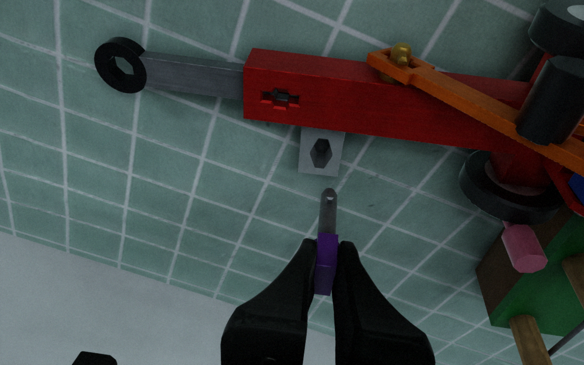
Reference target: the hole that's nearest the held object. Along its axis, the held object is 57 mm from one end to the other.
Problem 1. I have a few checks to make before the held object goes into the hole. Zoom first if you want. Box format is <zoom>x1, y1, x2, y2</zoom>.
<zoom>200, 100, 400, 300</zoom>
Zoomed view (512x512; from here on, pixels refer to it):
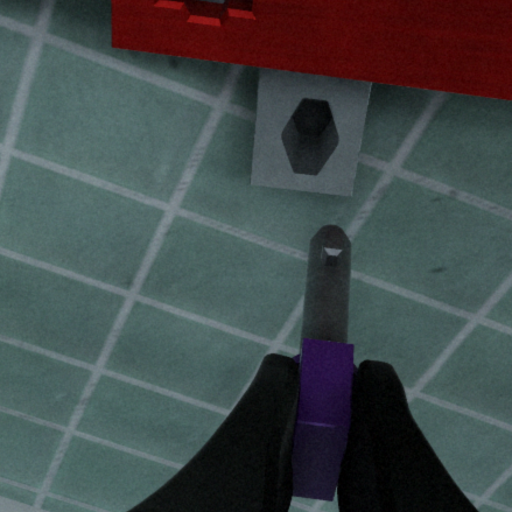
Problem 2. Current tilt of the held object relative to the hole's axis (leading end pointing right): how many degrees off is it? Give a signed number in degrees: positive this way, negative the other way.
0
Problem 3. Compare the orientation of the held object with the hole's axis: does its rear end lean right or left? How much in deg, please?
0 degrees
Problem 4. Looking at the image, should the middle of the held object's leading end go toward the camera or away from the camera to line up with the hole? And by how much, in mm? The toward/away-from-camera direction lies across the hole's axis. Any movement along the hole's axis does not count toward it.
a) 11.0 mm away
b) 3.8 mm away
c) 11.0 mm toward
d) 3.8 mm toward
c
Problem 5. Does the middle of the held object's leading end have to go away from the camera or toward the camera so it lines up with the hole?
Toward
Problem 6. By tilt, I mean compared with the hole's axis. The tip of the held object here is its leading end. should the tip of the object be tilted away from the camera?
yes
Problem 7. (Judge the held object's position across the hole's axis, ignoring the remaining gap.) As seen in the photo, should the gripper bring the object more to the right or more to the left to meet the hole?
It should bring it more to the left.
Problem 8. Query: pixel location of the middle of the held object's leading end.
(331, 229)
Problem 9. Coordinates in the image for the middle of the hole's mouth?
(310, 138)
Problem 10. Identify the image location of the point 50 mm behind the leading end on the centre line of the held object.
(317, 431)
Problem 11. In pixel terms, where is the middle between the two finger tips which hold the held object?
(318, 404)
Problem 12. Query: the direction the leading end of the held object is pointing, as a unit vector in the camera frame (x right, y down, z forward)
[0.12, -0.70, 0.71]
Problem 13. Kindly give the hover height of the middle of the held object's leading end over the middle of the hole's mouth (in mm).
17.0 mm
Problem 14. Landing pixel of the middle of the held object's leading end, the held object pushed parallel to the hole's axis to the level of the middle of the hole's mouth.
(334, 179)
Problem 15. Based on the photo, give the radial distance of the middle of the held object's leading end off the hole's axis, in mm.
12.6 mm
